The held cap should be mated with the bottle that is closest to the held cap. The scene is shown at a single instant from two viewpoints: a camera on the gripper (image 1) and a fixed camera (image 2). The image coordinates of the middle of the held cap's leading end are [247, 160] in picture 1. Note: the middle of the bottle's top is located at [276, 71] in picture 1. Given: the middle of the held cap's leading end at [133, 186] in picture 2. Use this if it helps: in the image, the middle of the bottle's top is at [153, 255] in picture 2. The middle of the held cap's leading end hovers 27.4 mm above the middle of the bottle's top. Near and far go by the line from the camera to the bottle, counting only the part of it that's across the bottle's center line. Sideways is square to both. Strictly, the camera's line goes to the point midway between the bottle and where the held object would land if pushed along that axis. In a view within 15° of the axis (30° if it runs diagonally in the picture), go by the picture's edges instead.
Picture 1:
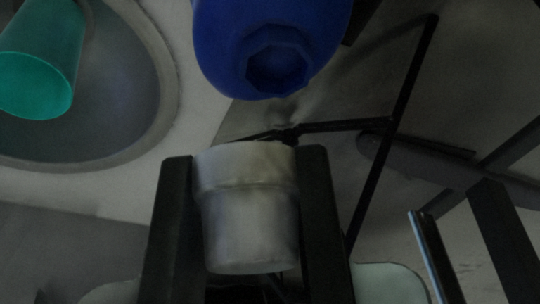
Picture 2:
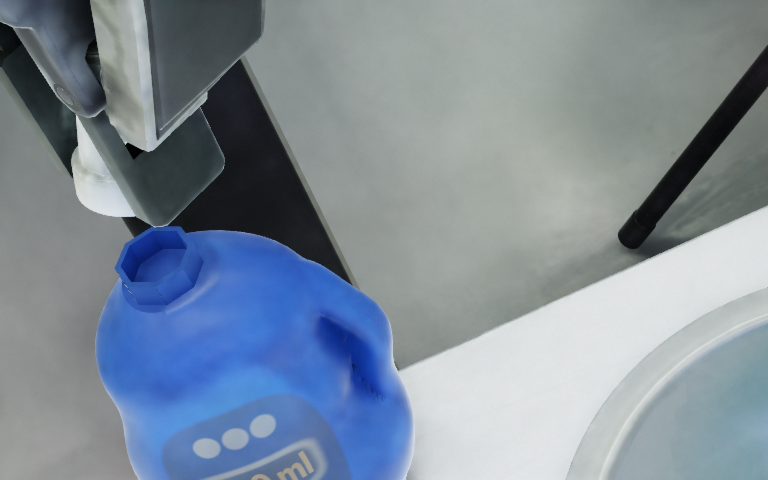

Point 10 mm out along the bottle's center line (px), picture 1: [279, 97]
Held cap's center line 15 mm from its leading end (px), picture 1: [250, 227]
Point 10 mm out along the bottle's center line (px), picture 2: [136, 228]
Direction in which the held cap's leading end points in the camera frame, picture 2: [0.02, 0.82, 0.57]
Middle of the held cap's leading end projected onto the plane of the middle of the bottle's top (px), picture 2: [180, 265]
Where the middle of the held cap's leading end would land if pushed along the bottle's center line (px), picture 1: [245, 79]
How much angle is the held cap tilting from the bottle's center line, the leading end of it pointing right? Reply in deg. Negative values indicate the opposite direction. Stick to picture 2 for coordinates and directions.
-20
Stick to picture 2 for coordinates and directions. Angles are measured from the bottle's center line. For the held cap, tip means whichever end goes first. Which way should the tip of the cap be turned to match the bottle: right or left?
Right
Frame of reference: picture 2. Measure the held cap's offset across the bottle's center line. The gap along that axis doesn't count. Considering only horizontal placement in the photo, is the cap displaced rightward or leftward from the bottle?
It's displaced rightward.
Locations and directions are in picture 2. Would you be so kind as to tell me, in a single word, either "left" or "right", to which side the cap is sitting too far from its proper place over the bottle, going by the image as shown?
right
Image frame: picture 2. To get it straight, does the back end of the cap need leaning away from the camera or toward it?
Toward the camera
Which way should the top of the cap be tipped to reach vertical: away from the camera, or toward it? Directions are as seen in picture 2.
toward
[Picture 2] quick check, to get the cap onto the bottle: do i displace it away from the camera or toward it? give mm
away from the camera, 7.4 mm
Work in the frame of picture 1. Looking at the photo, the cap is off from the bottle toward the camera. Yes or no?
No
